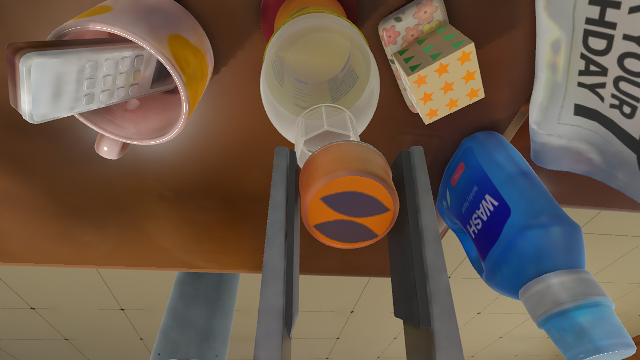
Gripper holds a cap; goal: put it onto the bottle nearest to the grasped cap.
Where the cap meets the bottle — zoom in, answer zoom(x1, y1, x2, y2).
zoom(240, 90, 430, 280)
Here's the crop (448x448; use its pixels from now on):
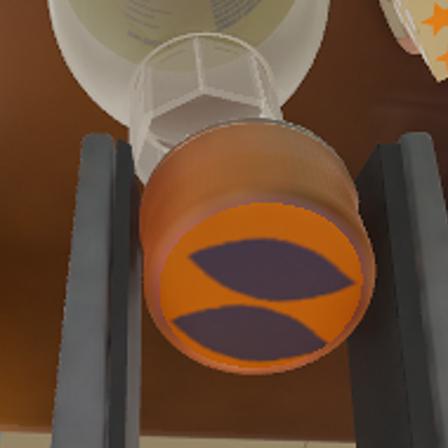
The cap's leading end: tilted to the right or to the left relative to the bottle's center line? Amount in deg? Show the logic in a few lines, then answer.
Leading end at [247, 216]
10 mm back along its center line: [253, 250]
If it were straight, that would be at [255, 262]
The difference has a component of 0.7 px to the left
At about 6.85 px/mm, that's 0.7 / 6.85 = 0.1 mm
Its tail end leans asin(0.1 / 10) = 1° that way, so its leading end points to the right
Final answer: 1° right
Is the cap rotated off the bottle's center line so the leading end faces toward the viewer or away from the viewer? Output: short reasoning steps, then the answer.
If it were straight, the cap would be seen about 44° from end-on
It's seen about 31° from end-on
Its tail end leans 44 - 31 = 13° toward the viewer, so its leading end points away from the viewer
Final answer: away
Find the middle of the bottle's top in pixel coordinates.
[209, 155]
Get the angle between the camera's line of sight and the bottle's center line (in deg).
38
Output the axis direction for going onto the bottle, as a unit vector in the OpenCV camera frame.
[-0.06, -0.68, 0.73]
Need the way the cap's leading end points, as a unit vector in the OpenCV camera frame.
[-0.01, -0.50, 0.87]
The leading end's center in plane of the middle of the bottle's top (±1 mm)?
no
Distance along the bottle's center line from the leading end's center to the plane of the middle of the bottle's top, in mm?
16.6 mm
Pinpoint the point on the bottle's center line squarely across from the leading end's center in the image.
[218, 220]
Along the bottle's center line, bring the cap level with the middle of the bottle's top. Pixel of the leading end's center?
[236, 152]
